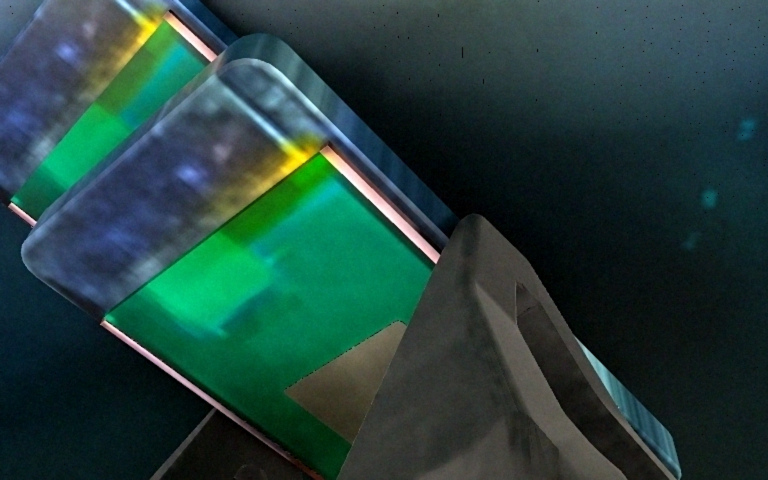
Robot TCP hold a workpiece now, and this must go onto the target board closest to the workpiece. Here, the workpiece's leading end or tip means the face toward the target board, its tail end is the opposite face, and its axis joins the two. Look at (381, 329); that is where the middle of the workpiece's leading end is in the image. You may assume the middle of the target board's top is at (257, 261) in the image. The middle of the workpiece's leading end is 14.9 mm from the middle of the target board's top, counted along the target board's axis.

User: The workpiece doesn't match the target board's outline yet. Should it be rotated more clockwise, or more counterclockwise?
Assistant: It should be rotated more counterclockwise.

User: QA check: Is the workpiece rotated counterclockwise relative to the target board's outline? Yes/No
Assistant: No

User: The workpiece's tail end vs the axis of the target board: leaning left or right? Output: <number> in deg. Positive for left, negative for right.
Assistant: -2.8

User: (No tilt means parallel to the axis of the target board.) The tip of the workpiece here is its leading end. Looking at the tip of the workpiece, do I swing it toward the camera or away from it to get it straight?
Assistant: Away

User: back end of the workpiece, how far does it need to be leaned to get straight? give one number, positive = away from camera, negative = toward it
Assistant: -10.2°

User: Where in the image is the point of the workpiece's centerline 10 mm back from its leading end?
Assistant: (378, 370)

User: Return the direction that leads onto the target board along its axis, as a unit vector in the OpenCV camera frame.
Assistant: [0.06, -0.45, 0.89]

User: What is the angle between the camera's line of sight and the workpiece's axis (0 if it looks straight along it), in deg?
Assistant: 43.6°

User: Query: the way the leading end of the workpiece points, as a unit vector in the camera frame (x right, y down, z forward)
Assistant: [0.06, -0.61, 0.79]

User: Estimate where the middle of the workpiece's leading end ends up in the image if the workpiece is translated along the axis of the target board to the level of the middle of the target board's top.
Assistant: (386, 288)

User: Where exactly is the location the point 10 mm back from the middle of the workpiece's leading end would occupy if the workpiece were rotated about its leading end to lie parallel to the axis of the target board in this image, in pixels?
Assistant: (377, 362)

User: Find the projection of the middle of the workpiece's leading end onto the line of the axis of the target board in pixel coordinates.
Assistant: (240, 300)
